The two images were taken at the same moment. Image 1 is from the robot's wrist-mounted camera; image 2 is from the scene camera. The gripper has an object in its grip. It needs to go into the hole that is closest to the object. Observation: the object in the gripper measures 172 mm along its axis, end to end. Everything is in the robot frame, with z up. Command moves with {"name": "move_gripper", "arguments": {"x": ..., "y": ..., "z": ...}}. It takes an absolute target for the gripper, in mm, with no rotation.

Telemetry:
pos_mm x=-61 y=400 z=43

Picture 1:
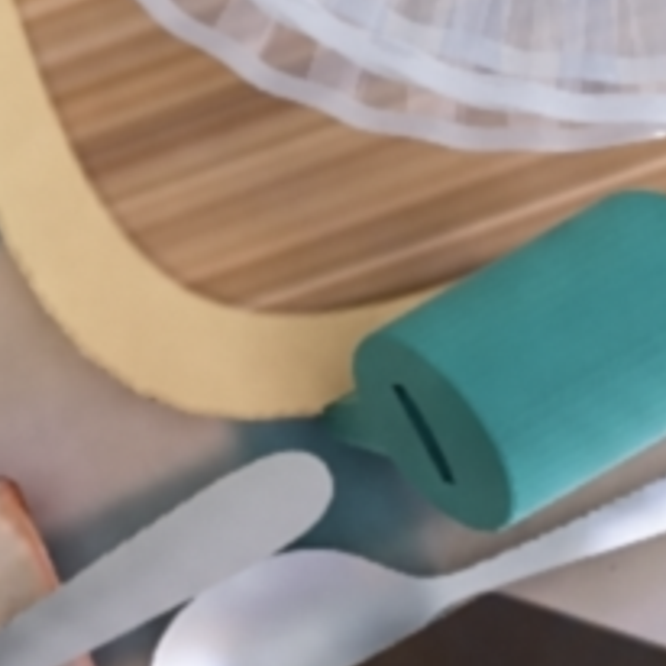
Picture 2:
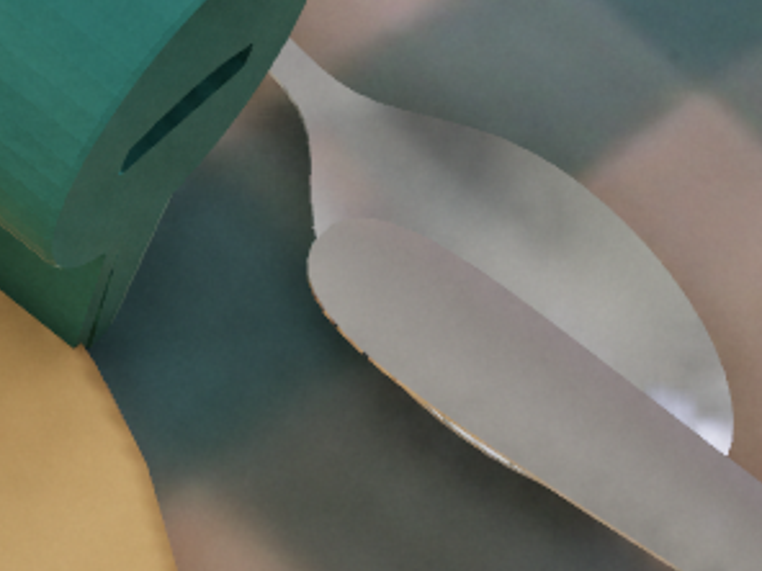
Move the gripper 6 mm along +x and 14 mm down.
{"name": "move_gripper", "arguments": {"x": -55, "y": 400, "z": 29}}
